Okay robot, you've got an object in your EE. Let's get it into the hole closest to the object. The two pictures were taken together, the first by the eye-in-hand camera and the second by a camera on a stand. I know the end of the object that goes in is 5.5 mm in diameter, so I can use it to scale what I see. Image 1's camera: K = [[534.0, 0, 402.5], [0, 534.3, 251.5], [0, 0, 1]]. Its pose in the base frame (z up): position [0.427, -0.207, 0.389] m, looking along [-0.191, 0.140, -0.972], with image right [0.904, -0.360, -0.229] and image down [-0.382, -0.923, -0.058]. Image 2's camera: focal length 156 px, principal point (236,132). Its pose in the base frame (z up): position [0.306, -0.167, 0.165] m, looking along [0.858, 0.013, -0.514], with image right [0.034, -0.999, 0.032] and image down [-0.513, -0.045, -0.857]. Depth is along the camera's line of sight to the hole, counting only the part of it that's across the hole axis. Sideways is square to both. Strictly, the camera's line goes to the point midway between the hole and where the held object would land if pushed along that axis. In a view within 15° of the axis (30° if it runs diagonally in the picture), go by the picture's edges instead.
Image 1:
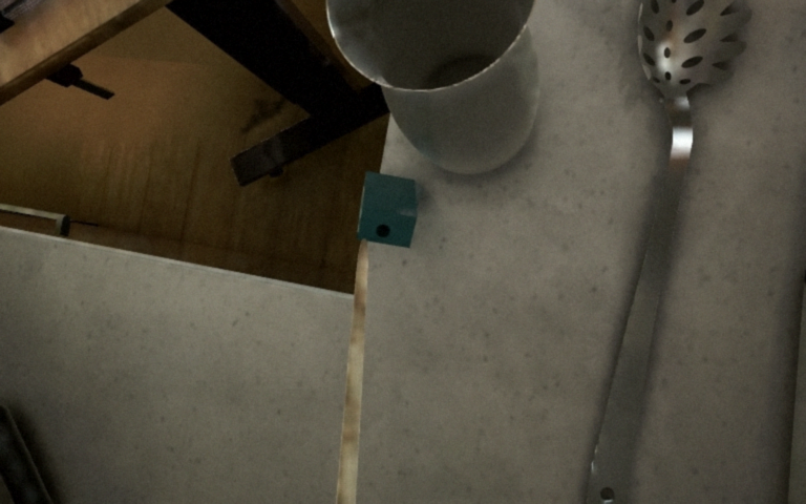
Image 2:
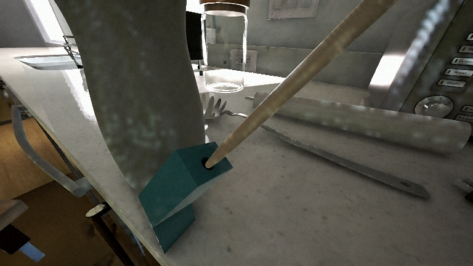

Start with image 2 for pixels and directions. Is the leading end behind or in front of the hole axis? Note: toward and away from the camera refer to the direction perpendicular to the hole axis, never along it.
In front
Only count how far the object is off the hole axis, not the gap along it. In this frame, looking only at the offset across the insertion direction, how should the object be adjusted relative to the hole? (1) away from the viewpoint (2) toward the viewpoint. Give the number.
1
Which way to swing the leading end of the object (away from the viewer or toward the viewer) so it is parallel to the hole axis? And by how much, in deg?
Away, 1 deg
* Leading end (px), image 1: (364,240)
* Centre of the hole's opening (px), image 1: (383,231)
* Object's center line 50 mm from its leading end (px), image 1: (360,297)
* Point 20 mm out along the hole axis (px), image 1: (382,250)
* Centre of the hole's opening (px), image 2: (207,163)
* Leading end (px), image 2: (206,166)
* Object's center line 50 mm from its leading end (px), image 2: (301,76)
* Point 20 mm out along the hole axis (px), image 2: (232,139)
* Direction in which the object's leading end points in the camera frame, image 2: [-0.65, 0.63, 0.43]
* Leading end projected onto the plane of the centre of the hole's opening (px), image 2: (198,174)
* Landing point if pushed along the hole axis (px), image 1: (364,233)
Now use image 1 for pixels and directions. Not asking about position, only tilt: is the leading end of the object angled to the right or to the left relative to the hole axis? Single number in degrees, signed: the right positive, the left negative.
-1
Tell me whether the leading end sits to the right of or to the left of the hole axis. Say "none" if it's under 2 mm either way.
Left
